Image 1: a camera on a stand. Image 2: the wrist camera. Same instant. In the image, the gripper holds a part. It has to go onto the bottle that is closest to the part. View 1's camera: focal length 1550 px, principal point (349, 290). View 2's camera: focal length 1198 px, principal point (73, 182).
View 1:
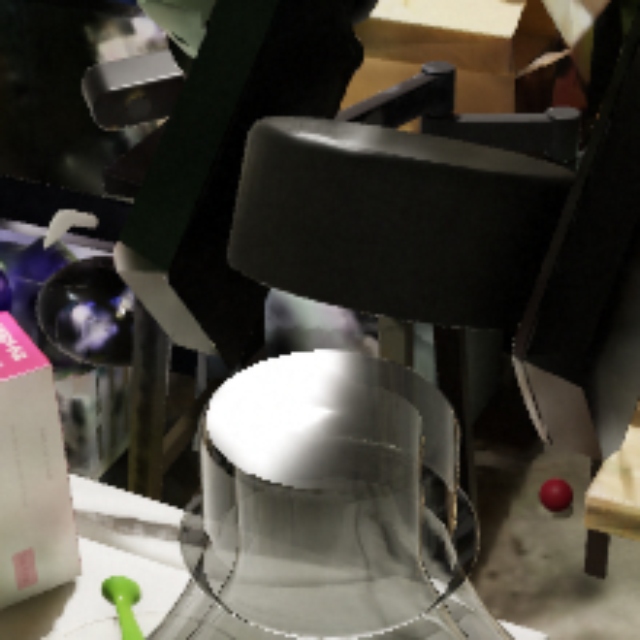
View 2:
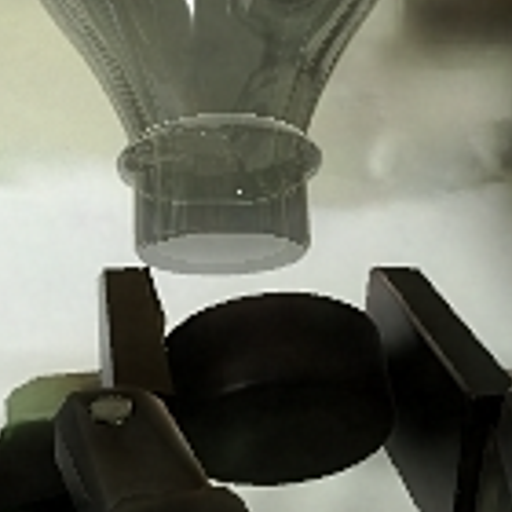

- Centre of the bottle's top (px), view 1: (327, 413)
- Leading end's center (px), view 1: (393, 286)
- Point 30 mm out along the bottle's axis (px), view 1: (323, 115)
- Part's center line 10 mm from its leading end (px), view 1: (413, 176)
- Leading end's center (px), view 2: (267, 353)
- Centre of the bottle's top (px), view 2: (220, 256)
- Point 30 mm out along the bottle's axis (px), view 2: (225, 476)
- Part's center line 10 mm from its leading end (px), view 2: (277, 420)
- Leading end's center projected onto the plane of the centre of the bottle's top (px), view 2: (264, 254)
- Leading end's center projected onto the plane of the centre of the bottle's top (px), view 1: (392, 417)
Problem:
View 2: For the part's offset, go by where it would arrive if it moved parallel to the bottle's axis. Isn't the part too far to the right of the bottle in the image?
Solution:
Yes
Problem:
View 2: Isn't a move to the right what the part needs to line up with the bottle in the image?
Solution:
No
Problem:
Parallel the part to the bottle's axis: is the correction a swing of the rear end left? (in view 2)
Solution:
Yes
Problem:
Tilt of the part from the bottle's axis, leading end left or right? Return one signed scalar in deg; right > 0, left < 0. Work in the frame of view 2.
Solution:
-5
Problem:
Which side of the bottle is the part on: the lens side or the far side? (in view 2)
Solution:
the lens side
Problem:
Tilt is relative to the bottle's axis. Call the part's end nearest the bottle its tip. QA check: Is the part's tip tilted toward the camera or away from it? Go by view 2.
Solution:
The tip is tilted 20° away from the camera.
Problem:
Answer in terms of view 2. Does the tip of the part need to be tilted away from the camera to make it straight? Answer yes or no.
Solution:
no
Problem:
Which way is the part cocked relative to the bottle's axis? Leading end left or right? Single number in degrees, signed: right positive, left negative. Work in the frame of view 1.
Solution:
-10
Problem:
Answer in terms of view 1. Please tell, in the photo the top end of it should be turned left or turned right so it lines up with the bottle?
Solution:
left
